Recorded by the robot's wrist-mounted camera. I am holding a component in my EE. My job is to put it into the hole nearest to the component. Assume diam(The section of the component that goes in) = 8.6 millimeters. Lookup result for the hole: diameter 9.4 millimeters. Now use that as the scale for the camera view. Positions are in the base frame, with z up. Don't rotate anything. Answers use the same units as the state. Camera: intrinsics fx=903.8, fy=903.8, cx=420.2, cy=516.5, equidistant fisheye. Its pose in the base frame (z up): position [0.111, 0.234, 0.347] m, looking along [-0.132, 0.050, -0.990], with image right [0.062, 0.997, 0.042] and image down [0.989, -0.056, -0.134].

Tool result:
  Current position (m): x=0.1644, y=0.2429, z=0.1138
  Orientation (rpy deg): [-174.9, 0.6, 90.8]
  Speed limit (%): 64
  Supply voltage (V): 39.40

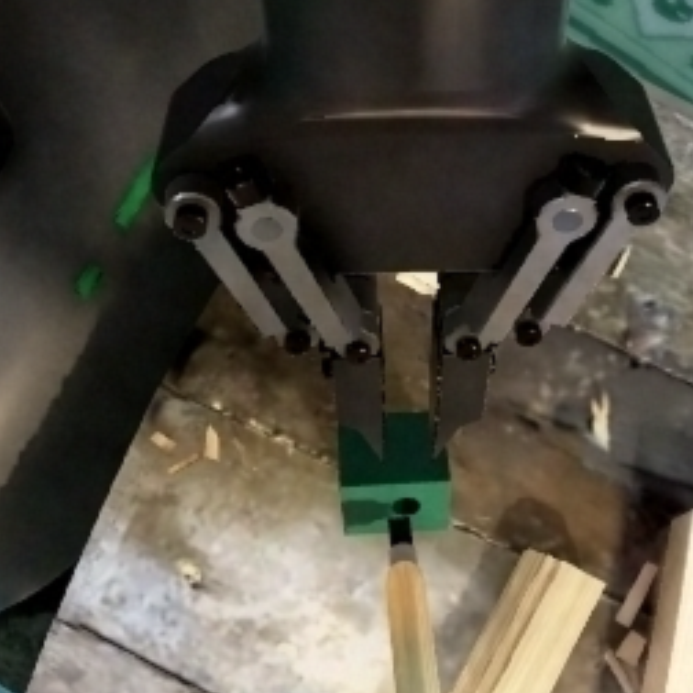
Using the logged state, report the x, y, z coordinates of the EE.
x=0.1644, y=0.2429, z=0.1138
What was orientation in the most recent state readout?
[-174.9, 0.6, 90.8]
